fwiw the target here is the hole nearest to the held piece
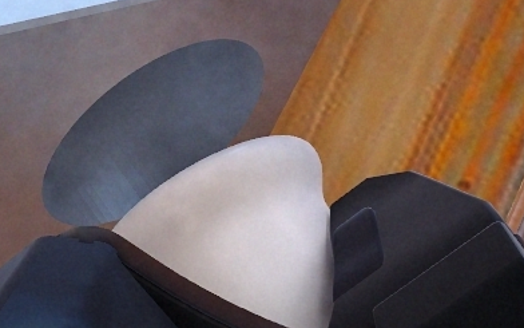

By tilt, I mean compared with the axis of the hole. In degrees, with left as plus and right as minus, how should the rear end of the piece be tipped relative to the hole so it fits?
-5°
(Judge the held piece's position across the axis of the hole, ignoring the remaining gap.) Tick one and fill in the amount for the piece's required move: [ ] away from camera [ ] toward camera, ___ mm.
Toward camera, 6.8 mm
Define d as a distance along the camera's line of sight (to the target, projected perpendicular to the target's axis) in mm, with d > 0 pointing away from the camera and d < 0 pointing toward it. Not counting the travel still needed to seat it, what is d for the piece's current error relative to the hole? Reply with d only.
6.8
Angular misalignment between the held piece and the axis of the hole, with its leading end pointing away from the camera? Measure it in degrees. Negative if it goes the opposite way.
-2
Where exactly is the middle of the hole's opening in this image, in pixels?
(157, 138)
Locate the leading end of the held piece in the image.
(204, 209)
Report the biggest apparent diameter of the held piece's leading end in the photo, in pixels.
250
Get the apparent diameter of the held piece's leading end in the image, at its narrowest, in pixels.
87
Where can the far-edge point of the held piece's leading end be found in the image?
(228, 240)
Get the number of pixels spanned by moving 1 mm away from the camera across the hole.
3.8
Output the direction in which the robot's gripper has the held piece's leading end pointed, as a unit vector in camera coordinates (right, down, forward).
[-0.49, -0.79, 0.38]
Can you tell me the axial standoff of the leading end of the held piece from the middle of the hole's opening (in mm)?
8.1
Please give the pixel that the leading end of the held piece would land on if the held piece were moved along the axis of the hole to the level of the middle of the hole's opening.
(167, 161)
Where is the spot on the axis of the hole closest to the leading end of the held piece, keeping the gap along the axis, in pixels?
(195, 188)
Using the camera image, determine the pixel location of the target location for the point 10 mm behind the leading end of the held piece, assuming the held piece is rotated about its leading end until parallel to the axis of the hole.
(251, 272)
